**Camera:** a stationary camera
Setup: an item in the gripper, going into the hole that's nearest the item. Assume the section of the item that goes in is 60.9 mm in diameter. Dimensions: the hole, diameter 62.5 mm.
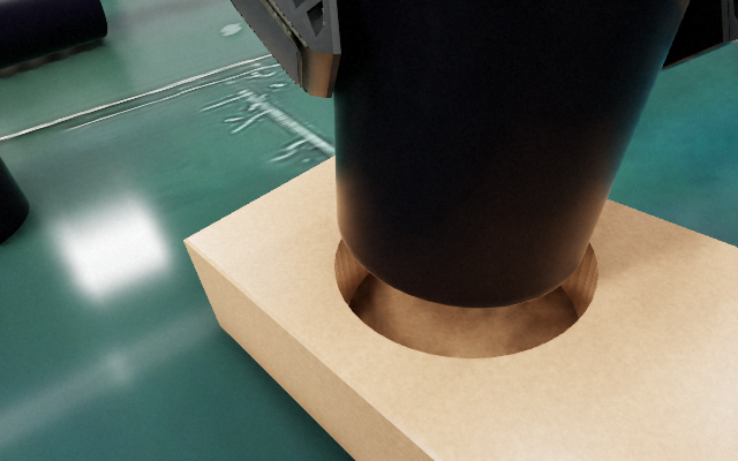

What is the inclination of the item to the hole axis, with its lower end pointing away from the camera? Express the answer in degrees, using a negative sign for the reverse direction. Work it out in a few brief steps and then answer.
If it were straight, the item would be seen about 52° from end-on
It's seen about 52° from end-on
Its top leans 52 - 52 = 0°
Answer: 0

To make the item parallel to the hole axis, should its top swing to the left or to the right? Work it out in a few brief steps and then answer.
Lower end at (457, 217)
30 mm back along its center line: (477, 107)
If it were straight, that would be at (460, 106)
The difference has a component of 17.3 px to the right
At about 4.78 px/mm, that's 17.3 / 4.78 = 3.6 mm
Its top leans asin(3.6 / 30) = 7° that way, so its lower end points to the left
Answer: left

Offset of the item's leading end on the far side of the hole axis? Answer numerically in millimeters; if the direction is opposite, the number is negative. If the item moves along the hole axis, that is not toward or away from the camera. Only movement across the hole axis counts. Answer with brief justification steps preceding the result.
Lower end at (457, 217), hole at (460, 252)
Gap along the axis ≈ 5.1 mm
Pushed straight in, it lands at (457, 232)
Its miss has a component of 20.1 px further from the camera
Scale that way ≈ 2.59 px/mm
Offset = 20.1 / 2.59 = 7.8 mm
Answer: 7.8
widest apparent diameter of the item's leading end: 250 px
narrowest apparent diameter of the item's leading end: 154 px
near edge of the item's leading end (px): (455, 308)
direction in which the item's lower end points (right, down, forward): [-0.02, 0.76, 0.65]
